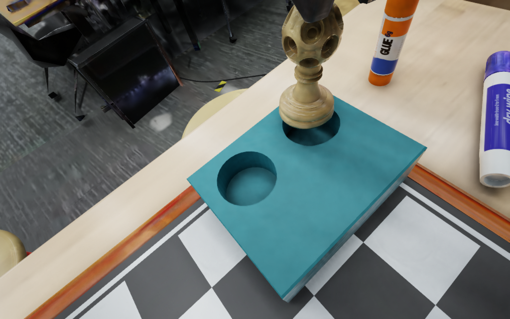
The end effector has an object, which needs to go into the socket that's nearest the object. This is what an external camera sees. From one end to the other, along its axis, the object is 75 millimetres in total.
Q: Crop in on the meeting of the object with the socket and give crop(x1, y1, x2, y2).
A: crop(200, 0, 400, 200)
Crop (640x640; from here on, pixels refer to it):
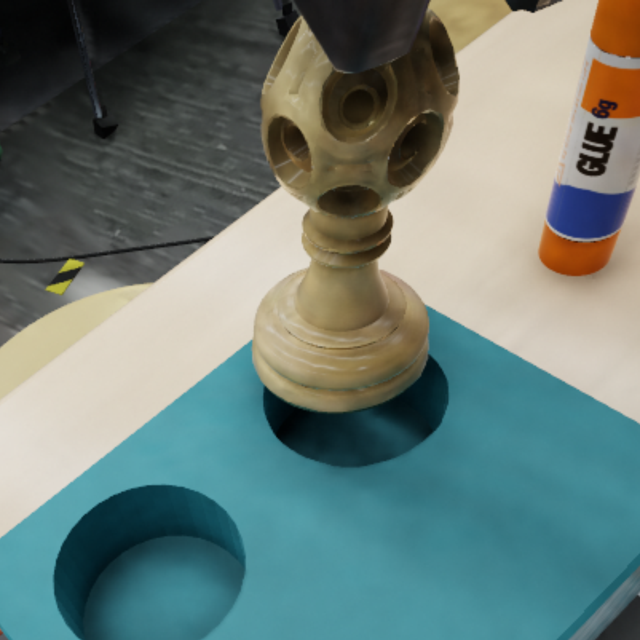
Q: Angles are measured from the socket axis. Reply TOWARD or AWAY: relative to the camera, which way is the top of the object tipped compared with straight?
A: AWAY
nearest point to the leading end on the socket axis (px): [353, 367]
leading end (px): [337, 352]
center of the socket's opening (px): [353, 392]
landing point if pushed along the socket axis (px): [338, 378]
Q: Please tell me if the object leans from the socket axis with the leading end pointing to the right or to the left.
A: left
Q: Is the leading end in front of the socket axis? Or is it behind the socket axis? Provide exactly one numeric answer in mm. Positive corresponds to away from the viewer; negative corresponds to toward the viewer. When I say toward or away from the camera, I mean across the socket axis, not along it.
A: 3.5
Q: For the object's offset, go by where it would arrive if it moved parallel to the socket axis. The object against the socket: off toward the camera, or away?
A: away
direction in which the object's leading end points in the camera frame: [0.12, 0.57, 0.81]
